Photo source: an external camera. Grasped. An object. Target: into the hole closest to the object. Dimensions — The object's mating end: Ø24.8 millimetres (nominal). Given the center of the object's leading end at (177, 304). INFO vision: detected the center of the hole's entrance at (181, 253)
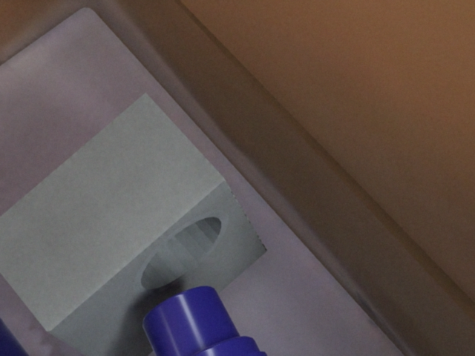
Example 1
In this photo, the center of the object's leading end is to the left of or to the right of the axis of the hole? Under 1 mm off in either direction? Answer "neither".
Left
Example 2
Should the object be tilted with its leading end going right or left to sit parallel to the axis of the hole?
Left
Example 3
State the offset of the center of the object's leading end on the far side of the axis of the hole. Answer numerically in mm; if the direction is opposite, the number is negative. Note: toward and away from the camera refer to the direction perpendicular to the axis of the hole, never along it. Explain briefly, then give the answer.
Leading end at (177, 304), hole at (181, 253)
Gap along the axis ≈ 10.8 mm
Pushed straight in, it lands at (155, 279)
Its miss has a component of 2.4 px to the far side
Scale that way ≈ 1.14 px/mm
Offset = 2.4 / 1.14 = 2.1 mm
Answer: +2.1
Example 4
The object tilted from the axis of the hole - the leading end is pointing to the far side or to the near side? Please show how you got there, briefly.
If it were straight, the object would be seen about 71° from end-on
It's seen about 75° from end-on
Its tail end leans 75 - 71 = 4° to the far side, so its leading end points to the near side
Answer: Near side
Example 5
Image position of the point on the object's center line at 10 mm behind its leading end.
(192, 334)
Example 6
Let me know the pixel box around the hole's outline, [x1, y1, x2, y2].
[140, 216, 221, 289]
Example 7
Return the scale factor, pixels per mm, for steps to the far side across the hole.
1.1
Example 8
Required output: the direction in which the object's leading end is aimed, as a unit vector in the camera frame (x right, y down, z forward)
[-0.44, -0.84, 0.32]
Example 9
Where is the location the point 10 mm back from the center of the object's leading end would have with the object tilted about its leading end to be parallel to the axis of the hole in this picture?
(198, 329)
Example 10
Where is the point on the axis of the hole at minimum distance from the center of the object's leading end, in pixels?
(203, 279)
